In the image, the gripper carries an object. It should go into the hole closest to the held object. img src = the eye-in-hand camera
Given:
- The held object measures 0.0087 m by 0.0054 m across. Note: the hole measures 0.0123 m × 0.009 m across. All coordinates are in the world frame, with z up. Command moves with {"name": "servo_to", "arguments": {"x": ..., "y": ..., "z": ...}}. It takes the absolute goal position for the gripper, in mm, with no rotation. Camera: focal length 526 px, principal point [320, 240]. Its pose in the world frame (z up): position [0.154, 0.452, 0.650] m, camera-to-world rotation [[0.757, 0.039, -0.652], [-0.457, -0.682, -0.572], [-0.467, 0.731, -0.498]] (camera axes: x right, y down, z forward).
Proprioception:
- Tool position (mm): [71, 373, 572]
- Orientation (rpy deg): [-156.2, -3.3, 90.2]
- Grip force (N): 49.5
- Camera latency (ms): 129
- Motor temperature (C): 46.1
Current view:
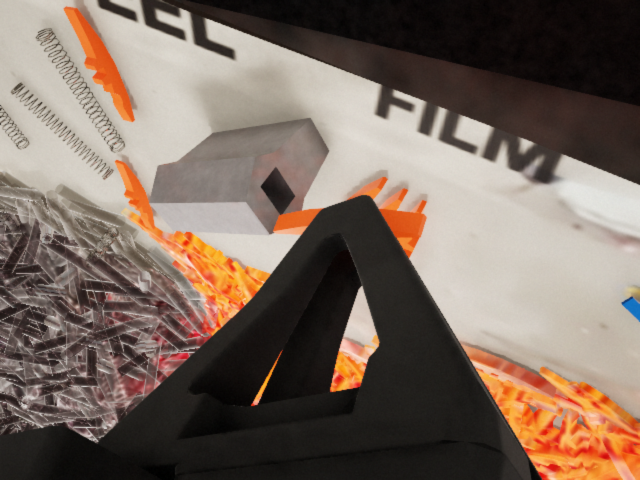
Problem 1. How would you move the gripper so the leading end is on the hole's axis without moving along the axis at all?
{"name": "servo_to", "arguments": {"x": 71, "y": 376, "z": 561}}
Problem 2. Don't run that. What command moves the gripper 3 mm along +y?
{"name": "servo_to", "arguments": {"x": 71, "y": 376, "z": 572}}
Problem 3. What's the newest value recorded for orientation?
[-156.2, -3.3, 90.2]
